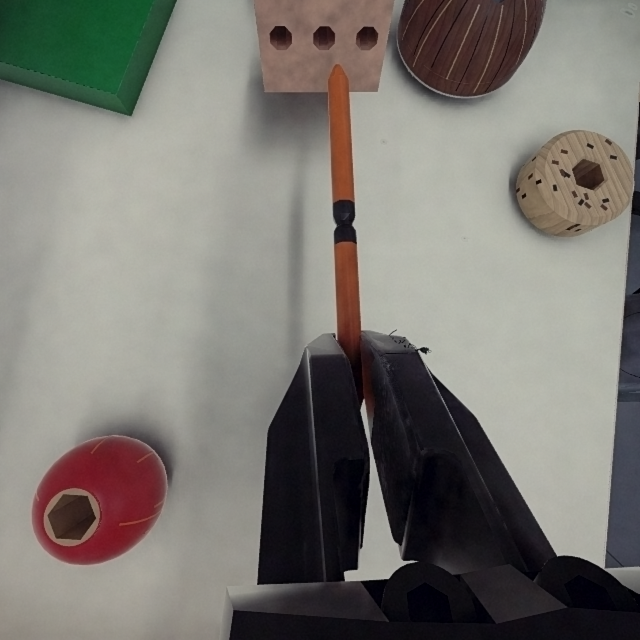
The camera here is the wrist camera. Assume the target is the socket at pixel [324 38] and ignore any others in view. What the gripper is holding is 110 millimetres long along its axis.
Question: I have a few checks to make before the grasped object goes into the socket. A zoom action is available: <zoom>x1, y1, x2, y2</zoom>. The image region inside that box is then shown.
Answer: <zoom>210, 0, 440, 230</zoom>
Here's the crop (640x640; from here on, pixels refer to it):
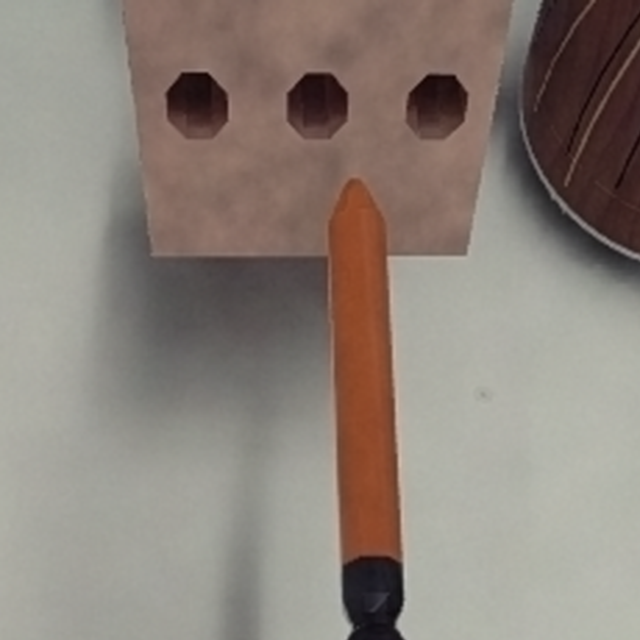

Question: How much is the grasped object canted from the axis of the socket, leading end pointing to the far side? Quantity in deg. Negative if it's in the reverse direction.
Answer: -10.2

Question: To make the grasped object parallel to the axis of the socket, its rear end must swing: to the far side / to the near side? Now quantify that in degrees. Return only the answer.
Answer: near side, 10.2 degrees

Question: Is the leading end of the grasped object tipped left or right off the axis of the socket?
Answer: right

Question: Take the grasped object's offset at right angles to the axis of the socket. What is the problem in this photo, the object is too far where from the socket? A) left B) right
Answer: B

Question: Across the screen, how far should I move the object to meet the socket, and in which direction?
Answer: 3.7 mm to the left

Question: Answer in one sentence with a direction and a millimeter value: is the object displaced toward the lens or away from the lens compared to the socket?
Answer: It is displaced 5.0 mm toward the lens.

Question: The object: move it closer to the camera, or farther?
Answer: Farther

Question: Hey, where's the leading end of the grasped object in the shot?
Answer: (354, 188)

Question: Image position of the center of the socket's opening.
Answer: (317, 107)

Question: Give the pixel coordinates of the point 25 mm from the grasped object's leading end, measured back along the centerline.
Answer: (362, 377)

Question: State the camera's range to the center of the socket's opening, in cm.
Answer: 16.5 cm

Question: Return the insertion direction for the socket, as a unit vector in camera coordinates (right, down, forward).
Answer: [-0.04, -0.93, 0.37]

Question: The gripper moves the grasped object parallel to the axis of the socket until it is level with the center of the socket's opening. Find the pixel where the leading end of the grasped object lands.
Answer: (343, 60)

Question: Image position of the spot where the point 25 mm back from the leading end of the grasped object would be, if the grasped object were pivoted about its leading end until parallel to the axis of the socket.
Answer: (368, 344)

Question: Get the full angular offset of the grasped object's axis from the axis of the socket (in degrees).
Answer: 10.3 degrees
